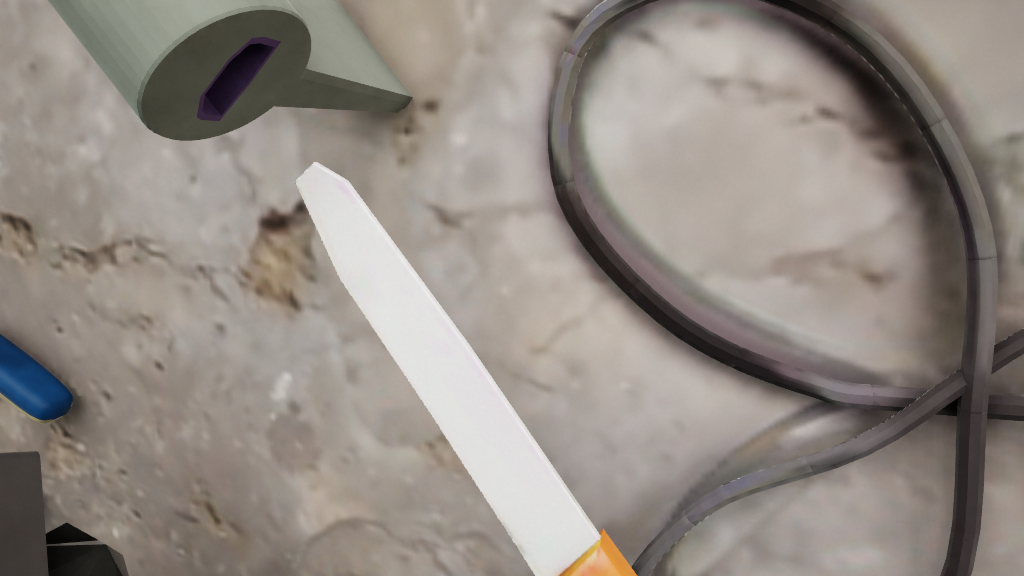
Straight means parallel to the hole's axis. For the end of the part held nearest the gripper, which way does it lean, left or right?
left
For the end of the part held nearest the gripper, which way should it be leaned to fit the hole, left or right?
right
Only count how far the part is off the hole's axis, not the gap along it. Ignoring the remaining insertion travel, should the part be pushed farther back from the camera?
No.
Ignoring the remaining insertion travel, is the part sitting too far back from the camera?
Yes.
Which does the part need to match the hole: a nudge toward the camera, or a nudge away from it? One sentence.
It needs a nudge toward the camera.
